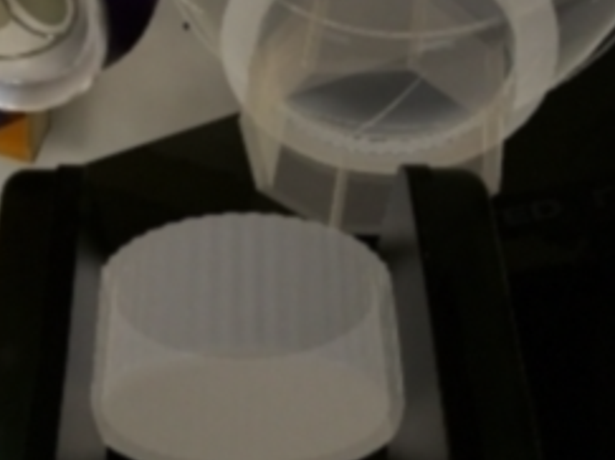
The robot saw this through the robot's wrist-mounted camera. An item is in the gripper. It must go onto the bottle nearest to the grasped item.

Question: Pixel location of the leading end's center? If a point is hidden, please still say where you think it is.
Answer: (243, 300)

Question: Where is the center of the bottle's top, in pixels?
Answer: (370, 157)

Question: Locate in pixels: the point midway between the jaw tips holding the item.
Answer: (242, 222)

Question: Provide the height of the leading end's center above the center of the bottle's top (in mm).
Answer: 8

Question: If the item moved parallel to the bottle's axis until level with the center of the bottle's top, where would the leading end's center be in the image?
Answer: (257, 237)

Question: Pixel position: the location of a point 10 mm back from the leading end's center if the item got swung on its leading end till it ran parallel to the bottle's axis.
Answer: (224, 390)

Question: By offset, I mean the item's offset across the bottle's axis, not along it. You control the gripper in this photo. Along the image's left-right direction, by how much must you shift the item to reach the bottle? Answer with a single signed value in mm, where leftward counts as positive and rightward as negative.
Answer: -9 mm

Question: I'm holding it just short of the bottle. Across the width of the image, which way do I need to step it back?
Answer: To the right.

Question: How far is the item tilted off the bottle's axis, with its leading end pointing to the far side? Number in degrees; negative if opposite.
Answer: -1.1

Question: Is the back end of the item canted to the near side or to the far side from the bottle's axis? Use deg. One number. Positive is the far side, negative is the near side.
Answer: +1.1

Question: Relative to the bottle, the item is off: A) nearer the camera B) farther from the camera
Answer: B

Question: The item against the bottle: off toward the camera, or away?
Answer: away
